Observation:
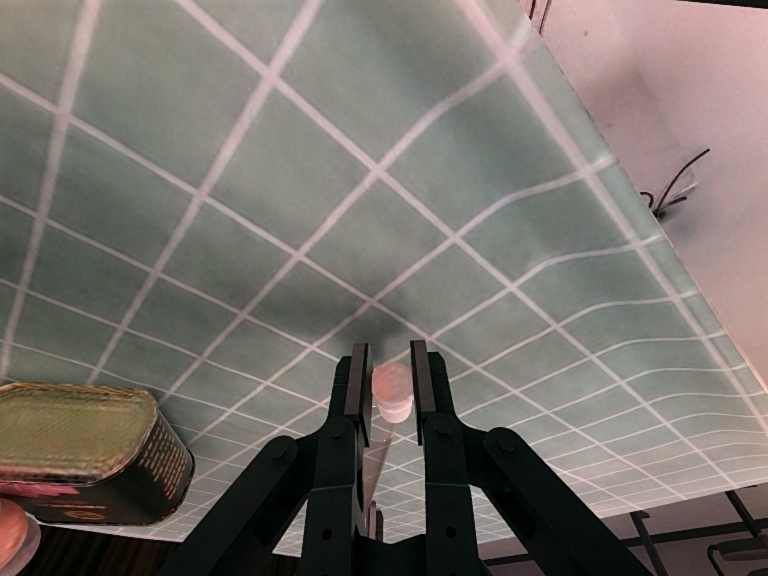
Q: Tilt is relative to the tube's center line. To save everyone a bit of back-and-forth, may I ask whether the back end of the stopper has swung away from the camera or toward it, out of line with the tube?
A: Toward

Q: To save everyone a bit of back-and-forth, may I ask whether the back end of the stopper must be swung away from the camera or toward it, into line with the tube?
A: Away

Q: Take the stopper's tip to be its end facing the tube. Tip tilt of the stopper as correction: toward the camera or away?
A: As correction, the tip should be tilted 6.9° toward the camera.

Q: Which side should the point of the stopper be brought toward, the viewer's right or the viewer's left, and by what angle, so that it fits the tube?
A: The viewer's left, 10.0°

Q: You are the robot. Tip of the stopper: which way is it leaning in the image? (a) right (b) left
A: a

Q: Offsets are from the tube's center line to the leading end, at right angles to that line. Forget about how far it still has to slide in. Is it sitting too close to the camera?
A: No

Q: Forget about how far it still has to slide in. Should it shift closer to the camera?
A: Yes

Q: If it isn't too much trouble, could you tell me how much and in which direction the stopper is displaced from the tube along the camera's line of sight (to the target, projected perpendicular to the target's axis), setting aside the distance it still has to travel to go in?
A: 3.9 mm away from the camera

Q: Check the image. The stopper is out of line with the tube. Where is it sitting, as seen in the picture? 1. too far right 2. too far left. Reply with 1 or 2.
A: 1
